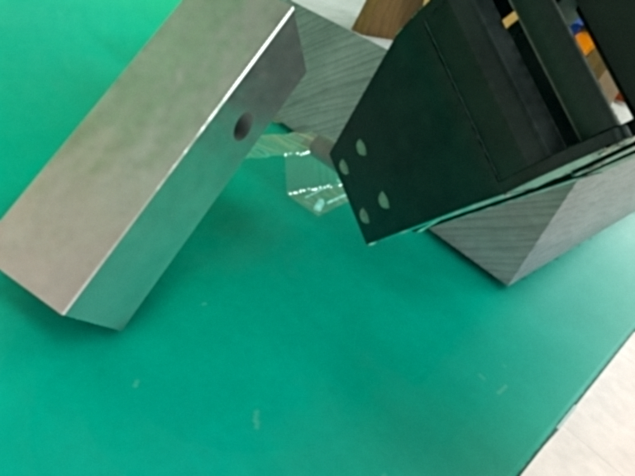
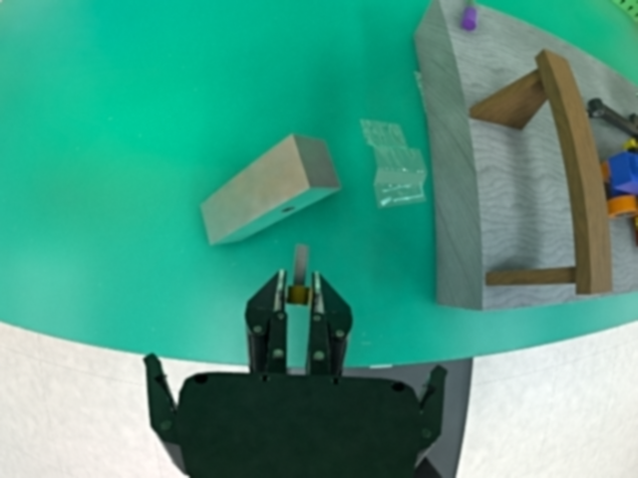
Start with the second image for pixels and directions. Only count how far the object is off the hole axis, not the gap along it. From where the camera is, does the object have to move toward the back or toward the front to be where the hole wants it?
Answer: back
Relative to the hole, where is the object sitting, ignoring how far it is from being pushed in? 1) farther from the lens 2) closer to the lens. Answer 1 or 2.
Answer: 2
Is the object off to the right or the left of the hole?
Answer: It's off to the right.
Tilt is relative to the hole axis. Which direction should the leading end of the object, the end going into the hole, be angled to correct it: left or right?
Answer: left
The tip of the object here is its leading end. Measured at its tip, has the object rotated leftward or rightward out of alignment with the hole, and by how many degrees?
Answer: Rightward, 22°
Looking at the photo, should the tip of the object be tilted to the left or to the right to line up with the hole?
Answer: To the left.
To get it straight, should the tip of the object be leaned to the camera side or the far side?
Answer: Lean it 6° to the camera side.
